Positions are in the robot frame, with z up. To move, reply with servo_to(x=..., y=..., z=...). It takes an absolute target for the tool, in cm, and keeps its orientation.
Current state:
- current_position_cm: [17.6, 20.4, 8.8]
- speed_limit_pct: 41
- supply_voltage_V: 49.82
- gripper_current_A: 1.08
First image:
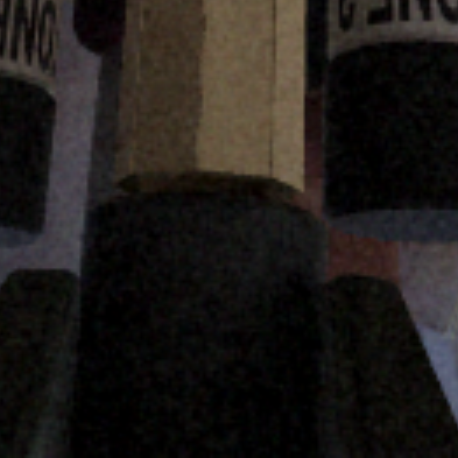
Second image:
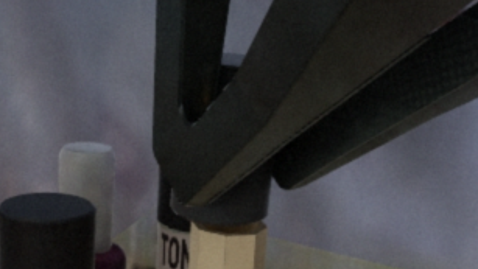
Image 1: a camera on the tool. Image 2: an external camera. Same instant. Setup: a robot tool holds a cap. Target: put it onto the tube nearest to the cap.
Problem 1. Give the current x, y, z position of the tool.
[17.6, 20.4, 8.8]

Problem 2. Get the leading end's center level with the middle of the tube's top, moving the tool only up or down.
servo_to(x=17.6, y=20.4, z=8.7)
